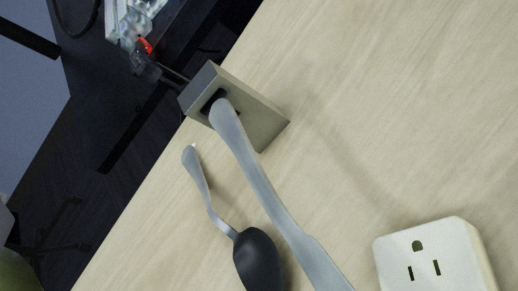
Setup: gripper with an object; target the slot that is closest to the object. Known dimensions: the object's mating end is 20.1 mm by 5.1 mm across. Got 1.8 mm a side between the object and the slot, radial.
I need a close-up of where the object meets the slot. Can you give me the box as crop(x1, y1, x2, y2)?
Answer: crop(160, 50, 280, 170)
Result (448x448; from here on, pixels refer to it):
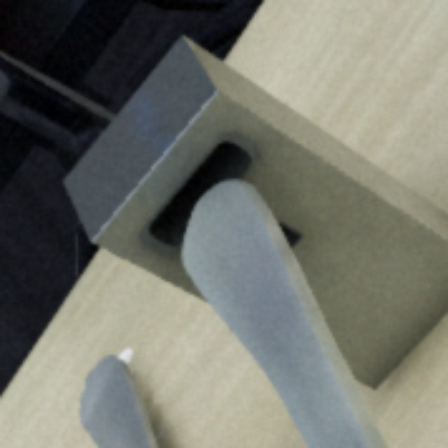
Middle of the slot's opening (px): [200, 195]
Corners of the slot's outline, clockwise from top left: [224, 136], [258, 158], [178, 251], [143, 232]
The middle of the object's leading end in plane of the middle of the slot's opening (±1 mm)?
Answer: No
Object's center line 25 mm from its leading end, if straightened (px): [249, 280]
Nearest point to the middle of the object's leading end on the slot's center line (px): [206, 204]
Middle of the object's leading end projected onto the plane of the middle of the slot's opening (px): [199, 193]
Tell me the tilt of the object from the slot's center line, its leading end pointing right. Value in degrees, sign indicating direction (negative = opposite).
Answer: -1
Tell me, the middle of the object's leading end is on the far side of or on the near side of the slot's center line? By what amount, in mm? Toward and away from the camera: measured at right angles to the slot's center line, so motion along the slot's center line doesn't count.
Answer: 0.6 mm to the near side
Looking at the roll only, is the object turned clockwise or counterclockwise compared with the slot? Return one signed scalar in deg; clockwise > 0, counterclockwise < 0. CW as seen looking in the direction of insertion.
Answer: -7
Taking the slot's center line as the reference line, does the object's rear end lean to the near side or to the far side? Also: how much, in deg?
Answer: 3° to the far side
